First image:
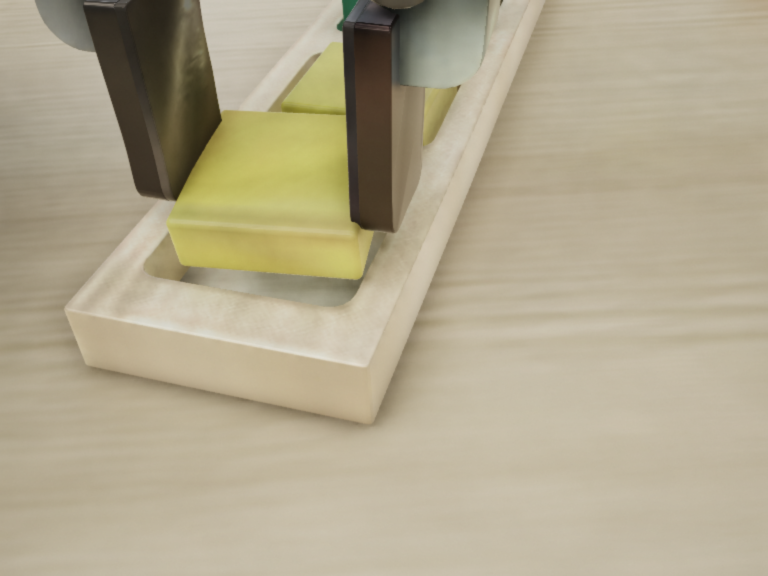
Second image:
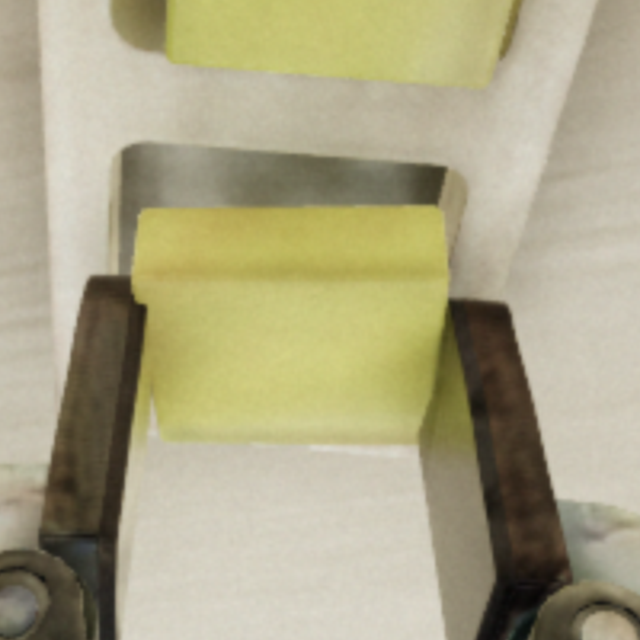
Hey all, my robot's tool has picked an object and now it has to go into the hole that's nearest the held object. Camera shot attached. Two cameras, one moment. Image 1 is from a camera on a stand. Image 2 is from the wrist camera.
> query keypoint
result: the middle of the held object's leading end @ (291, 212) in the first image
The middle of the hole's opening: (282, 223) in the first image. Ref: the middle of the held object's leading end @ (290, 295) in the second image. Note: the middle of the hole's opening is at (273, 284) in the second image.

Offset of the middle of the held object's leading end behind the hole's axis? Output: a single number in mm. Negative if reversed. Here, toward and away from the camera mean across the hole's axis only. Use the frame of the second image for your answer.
-0.5
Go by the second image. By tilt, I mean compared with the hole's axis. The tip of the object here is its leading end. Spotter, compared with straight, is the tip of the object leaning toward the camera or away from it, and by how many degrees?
Toward the camera, 7°
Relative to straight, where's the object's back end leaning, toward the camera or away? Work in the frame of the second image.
It's leaning away from the camera.
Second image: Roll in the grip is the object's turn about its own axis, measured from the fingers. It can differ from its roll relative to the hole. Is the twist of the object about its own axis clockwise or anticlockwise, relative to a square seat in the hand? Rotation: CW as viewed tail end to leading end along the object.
anticlockwise
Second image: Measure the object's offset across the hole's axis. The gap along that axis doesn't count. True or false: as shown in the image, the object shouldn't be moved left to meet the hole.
False
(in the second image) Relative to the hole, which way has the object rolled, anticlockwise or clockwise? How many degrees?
anticlockwise, 7°
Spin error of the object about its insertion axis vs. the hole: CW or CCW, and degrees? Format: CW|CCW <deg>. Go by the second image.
CCW 7
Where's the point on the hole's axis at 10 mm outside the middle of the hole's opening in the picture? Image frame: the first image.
(274, 177)
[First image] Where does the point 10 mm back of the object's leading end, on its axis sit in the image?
(283, 169)
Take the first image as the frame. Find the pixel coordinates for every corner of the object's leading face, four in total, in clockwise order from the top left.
(232, 152), (393, 161), (362, 283), (179, 268)
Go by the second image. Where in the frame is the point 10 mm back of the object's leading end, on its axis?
(290, 365)
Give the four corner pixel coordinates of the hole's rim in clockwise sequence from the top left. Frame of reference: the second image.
(108, 139), (475, 168), (411, 404), (107, 378)
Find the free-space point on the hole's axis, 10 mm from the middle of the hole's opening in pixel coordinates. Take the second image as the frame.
(272, 345)
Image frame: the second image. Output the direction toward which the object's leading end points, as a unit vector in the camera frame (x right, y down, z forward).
[0.07, -0.76, 0.64]
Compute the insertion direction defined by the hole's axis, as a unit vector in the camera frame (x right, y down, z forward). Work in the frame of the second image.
[0.07, -0.68, 0.73]
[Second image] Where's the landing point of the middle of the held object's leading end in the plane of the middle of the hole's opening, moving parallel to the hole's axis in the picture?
(291, 281)
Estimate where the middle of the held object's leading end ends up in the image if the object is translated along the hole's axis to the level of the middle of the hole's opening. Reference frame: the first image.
(293, 222)
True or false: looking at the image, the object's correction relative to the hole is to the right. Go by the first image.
False
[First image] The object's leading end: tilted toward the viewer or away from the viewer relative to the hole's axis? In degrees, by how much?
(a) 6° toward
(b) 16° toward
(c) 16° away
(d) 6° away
d
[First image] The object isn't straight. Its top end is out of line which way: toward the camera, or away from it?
toward
